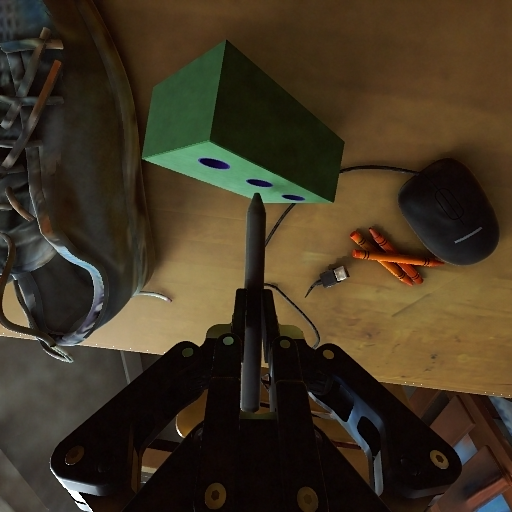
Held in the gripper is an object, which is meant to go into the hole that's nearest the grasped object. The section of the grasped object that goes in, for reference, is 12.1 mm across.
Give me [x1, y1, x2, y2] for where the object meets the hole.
[210, 160, 310, 260]
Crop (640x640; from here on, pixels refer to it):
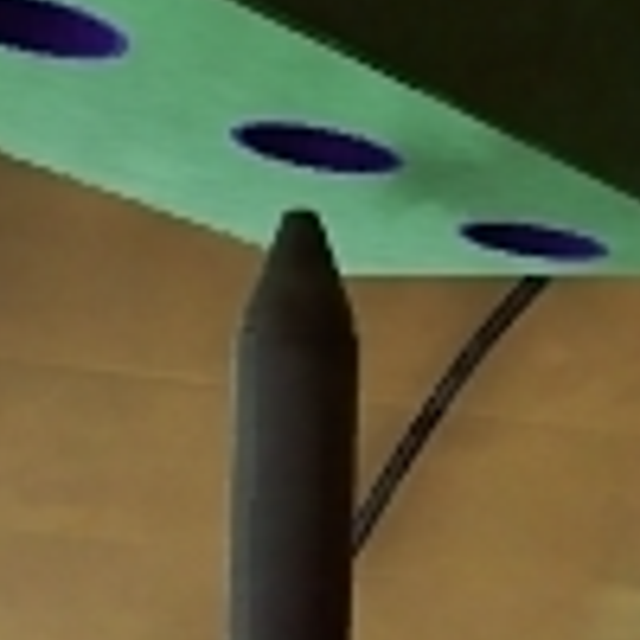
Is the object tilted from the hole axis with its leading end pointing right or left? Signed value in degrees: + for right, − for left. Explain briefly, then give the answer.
Leading end at (301, 207)
30 mm back along its center line: (291, 521)
If it were straight, that would be at (248, 516)
The difference has a component of 42.8 px right
At about 10.42 px/mm, that's 42.8 / 10.42 = 4.1 mm
Its rear end leans asin(4.1 / 30) = 8° that way, so its leading end points left
Answer: -8
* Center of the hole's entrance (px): (317, 149)
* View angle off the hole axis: 76°
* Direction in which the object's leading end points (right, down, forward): [0.03, -1.00, -0.01]
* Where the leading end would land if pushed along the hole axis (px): (311, 149)
